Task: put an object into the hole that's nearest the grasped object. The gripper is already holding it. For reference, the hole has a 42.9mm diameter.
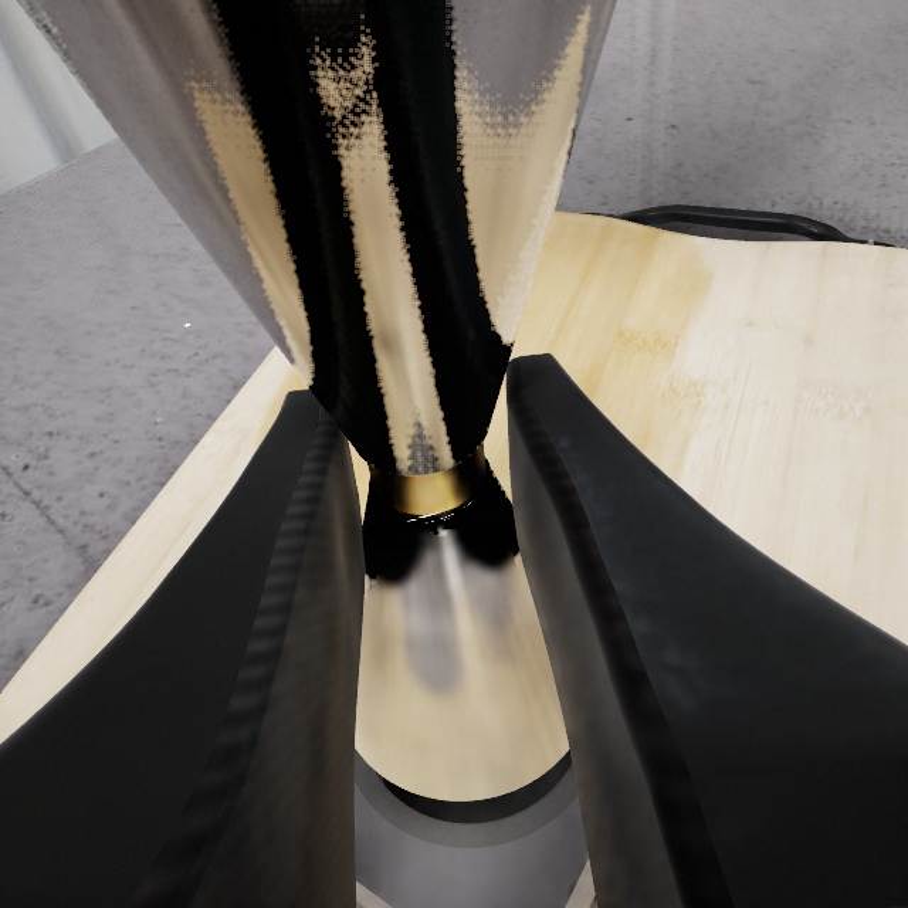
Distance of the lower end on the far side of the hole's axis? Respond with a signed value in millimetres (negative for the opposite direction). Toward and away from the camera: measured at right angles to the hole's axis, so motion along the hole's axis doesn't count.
-6.2
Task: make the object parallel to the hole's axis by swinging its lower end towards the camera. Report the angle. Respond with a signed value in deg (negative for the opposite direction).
-1
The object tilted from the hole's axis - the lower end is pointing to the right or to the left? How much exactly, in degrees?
2° left
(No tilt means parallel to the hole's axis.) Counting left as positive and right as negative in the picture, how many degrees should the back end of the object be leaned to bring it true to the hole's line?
2°
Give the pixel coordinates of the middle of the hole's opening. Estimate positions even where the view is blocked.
(471, 705)
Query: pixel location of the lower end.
(464, 671)
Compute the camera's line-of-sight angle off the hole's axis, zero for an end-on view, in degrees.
25
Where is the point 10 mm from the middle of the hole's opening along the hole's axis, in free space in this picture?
(465, 681)
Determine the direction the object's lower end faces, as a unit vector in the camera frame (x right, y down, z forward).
[0.10, 0.69, 0.72]
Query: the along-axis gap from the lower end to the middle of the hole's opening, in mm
25.7
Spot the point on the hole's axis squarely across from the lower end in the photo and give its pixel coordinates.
(455, 638)
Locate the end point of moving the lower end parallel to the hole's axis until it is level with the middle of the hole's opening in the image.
(479, 736)
